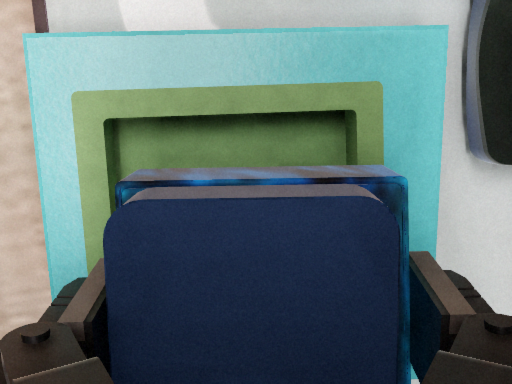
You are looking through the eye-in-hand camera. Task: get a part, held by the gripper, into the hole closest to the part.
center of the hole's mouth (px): (240, 234)
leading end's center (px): (266, 286)
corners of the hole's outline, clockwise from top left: (102, 117), (365, 109), (359, 337), (121, 350)
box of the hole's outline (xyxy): [102, 109, 365, 350]
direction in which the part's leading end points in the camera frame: [0.00, -0.16, 0.99]
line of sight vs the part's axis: 18°
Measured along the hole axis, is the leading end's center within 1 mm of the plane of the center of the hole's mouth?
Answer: no
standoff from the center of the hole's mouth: 14.1 mm
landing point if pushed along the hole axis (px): (262, 267)
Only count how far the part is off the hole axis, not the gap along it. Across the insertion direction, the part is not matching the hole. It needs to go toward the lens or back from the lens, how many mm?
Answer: Toward the lens, 11.2 mm.
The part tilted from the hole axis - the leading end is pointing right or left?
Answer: right
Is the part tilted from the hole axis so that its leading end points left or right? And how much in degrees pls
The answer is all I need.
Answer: right, 3°
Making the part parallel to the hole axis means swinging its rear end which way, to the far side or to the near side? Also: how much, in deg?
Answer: far side, 6°
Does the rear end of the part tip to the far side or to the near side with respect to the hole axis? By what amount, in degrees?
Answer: near side, 6°
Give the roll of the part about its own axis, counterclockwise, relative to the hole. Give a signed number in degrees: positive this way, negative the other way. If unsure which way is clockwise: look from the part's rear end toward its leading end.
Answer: -1
